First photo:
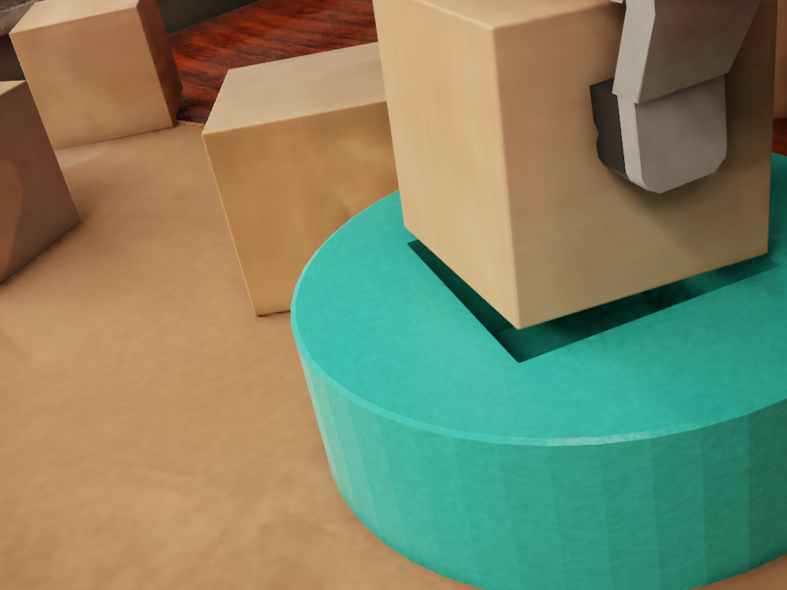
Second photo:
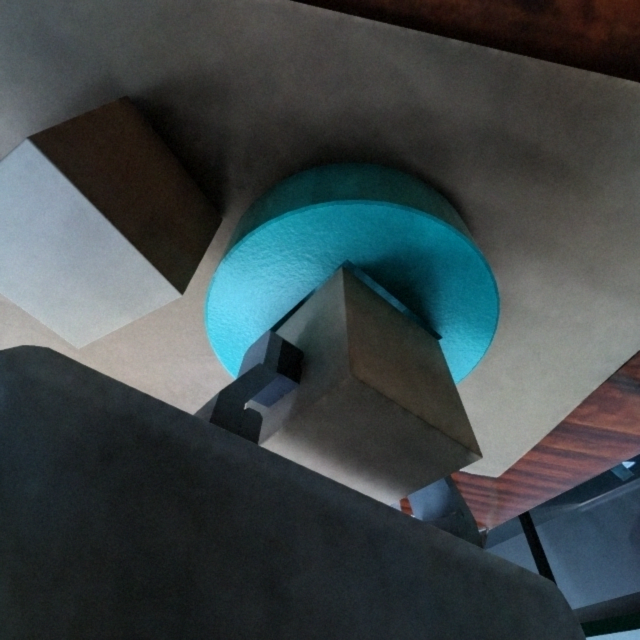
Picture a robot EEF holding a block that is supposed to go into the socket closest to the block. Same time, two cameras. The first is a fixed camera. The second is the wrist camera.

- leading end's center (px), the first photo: [572, 239]
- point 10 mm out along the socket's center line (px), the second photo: [349, 354]
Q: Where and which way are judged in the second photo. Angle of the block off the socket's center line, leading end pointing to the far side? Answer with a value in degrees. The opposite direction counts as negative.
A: +4
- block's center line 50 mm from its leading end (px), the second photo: [356, 439]
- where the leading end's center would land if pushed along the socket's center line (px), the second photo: [347, 339]
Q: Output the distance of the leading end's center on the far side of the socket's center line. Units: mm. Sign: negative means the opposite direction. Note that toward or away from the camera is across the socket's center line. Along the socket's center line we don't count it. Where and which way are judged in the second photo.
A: 0
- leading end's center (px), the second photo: [347, 345]
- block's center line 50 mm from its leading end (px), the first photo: [561, 16]
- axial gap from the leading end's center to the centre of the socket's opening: 4 mm
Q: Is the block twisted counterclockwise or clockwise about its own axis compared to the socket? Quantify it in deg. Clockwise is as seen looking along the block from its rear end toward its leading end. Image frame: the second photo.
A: counterclockwise, 1°
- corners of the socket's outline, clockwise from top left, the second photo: [256, 340], [347, 258], [443, 337], [350, 395]
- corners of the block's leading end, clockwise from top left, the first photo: [403, 227], [612, 171], [769, 254], [517, 331]
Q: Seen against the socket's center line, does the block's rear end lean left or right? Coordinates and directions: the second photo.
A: right
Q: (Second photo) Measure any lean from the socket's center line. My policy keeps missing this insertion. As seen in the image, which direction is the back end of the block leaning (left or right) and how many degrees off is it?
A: Right, 2 degrees
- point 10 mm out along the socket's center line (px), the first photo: [573, 214]
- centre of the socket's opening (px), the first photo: [577, 253]
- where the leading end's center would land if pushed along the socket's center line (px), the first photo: [573, 254]
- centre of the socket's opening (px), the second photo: [349, 338]
